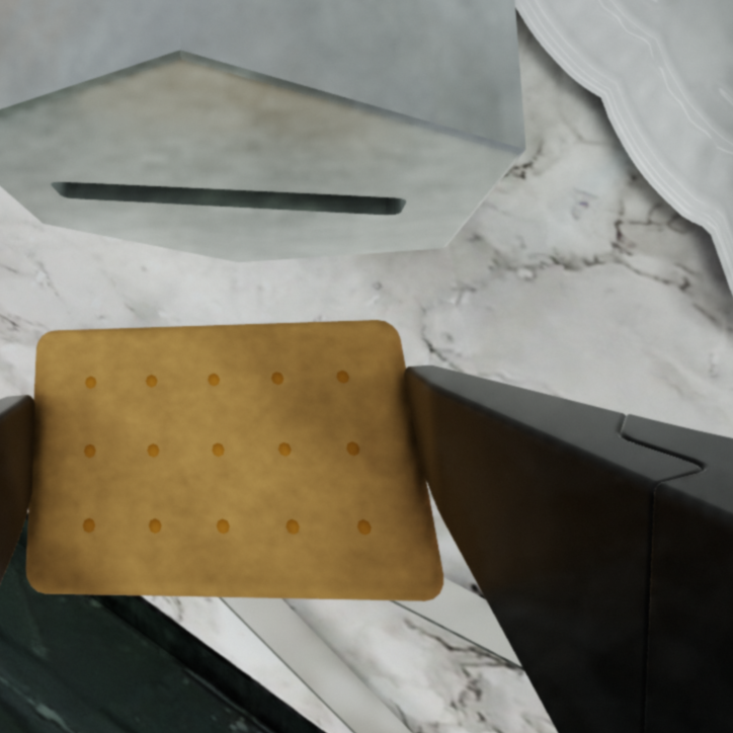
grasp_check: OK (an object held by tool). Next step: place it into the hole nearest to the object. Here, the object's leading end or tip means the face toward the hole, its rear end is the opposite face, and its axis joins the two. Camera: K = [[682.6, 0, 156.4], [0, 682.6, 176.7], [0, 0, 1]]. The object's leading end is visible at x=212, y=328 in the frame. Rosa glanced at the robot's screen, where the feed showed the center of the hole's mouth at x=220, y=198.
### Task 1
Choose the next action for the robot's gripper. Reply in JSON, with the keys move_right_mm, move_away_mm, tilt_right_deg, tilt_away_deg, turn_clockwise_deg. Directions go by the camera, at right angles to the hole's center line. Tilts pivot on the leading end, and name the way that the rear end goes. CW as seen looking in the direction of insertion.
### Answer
{"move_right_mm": -0.5, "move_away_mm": -2.5, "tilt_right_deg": -7, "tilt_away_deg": 5, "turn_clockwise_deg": -2}
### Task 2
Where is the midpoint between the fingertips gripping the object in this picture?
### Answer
x=222, y=402
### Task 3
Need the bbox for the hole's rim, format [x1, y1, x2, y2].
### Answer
[46, 180, 408, 215]
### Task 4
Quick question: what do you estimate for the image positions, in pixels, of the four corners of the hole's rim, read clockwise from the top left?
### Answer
x=46, y=180, x=408, y=198, x=399, y=215, x=63, y=198
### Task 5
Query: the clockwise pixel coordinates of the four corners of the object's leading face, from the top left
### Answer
x=37, y=328, x=395, y=316, x=387, y=327, x=50, y=337
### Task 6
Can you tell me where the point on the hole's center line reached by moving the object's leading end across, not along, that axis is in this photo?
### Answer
x=209, y=325
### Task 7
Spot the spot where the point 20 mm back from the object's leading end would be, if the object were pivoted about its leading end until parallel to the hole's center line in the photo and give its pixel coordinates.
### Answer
x=200, y=459
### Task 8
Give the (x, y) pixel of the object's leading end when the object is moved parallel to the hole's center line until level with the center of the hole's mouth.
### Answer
x=222, y=202
